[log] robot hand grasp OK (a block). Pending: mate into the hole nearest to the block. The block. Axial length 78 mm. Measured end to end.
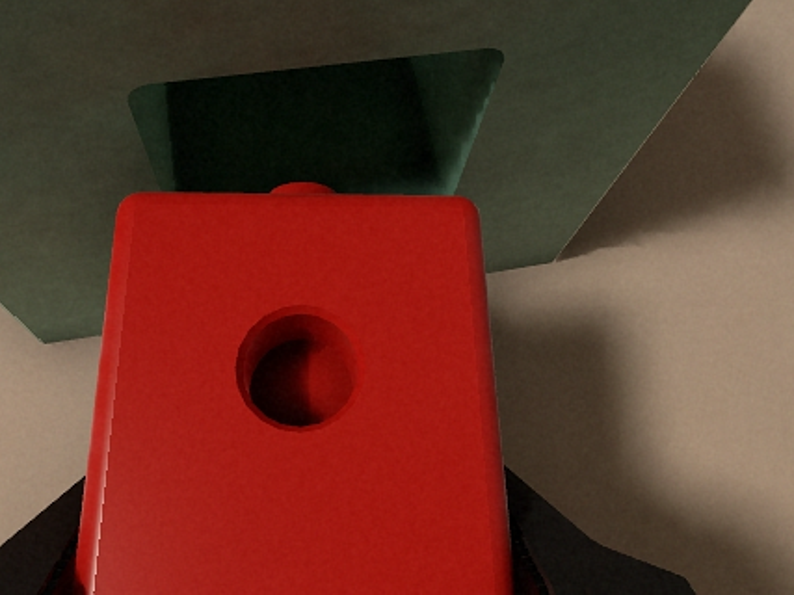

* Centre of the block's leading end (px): (303, 191)
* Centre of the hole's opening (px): (320, 164)
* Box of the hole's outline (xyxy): [121, 45, 509, 250]
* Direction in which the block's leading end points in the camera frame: [-0.03, -0.92, 0.40]
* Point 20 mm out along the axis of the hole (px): (350, 326)
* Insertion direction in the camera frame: [-0.19, -0.90, 0.40]
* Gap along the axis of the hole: 1.1 mm
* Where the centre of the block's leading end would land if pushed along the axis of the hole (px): (302, 184)
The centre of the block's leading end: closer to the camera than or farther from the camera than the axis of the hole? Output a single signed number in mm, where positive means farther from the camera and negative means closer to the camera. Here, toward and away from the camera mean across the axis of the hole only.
4.0
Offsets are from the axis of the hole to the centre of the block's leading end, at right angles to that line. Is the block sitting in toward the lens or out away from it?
out
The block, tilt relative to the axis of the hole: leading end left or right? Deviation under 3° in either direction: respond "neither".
Right
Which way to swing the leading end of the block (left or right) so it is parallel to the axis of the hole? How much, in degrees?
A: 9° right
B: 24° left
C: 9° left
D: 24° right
C
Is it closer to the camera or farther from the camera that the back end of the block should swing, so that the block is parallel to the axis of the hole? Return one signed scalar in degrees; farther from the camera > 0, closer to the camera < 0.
0
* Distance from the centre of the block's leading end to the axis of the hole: 4.7 mm
